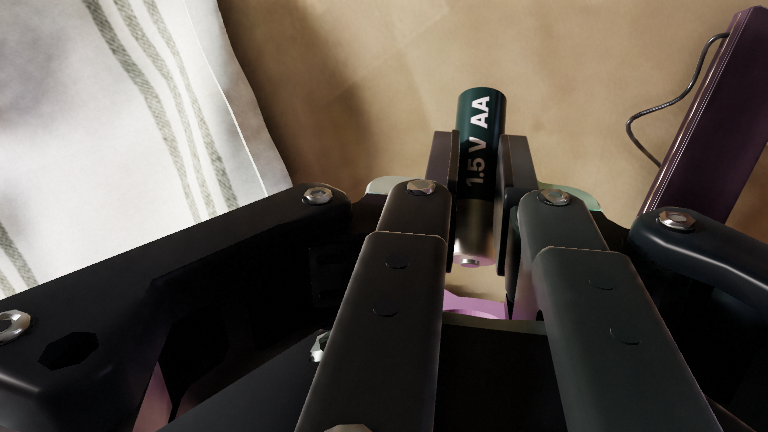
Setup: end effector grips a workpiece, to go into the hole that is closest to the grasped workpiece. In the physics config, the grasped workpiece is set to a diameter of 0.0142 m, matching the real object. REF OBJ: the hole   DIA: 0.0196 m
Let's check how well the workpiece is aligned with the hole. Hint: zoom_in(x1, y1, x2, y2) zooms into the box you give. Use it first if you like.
zoom_in(310, 50, 650, 390)
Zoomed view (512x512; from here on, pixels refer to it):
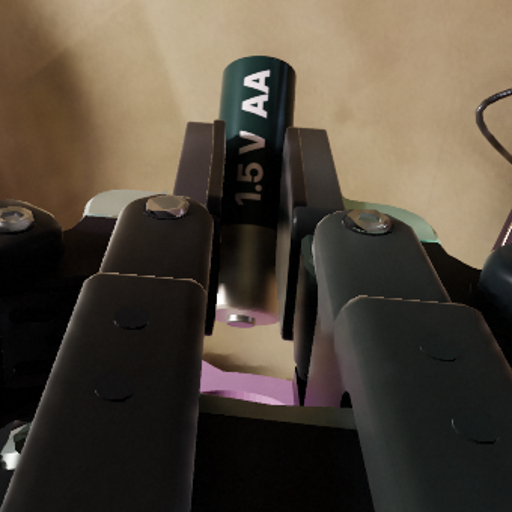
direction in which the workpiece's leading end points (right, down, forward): [-0.12, 0.95, -0.28]
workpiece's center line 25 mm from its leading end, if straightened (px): [249, 182]
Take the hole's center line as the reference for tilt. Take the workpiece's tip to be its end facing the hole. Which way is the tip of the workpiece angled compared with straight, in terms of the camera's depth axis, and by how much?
Toward the camera, 23°
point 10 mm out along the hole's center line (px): [240, 354]
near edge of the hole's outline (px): [236, 425]
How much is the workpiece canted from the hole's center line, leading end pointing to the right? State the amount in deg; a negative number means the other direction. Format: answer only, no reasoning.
0
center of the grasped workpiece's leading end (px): [240, 325]
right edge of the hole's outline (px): [291, 412]
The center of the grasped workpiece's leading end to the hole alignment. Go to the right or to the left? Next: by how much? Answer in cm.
0.04 cm right
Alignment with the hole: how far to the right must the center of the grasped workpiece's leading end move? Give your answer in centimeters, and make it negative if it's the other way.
0.04
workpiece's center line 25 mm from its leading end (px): [250, 192]
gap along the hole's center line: 1.65 cm
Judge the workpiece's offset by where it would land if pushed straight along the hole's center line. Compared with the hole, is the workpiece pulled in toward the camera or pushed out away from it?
Pulled in
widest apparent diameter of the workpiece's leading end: 78 px
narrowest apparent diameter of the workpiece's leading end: 15 px
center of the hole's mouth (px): [237, 406]
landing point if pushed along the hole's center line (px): [234, 415]
